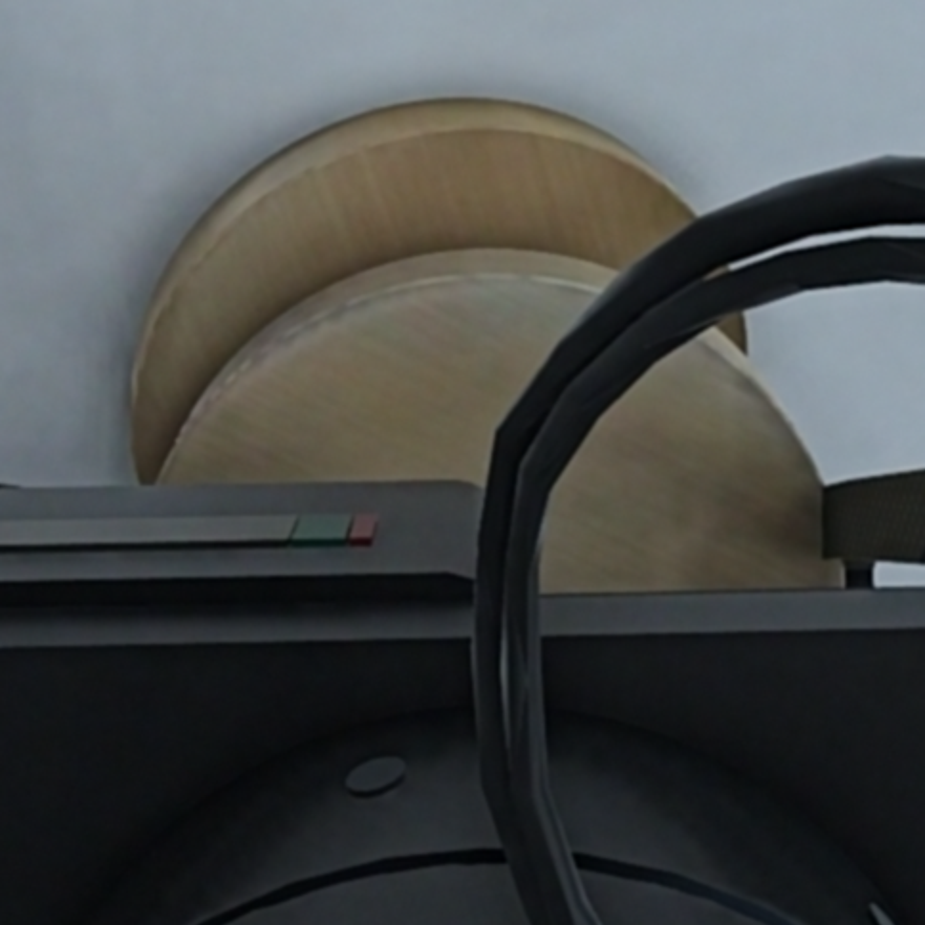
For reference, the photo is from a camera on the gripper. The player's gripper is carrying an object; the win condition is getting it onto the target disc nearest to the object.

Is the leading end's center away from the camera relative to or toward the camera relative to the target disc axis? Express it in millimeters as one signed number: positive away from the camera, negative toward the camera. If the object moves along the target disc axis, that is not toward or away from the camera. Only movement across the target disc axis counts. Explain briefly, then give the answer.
Leading end at (489, 569), target disc at (456, 417)
Gap along the axis ≈ 18.8 mm
Pushed straight on, it lands at (462, 483)
Its miss has a component of 64.1 px away from the camera
Scale that way ≈ 5.51 px/mm
Offset = 64.1 / 5.51 = 11.6 mm
Final answer: +11.6

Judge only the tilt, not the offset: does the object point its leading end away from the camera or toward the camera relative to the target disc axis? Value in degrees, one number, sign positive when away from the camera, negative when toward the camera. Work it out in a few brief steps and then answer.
If it were straight, the object would be seen about 43° from end-on
It's seen about 30° from end-on
Its tail end leans 43 - 30 = 13° toward the camera, so its leading end points away from the camera
Final answer: +13

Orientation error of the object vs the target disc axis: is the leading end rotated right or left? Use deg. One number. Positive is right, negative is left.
+9
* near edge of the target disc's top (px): (368, 142)
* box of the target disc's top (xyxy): [130, 126, 751, 663]
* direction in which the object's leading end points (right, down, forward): [-0.02, -0.20, 0.98]
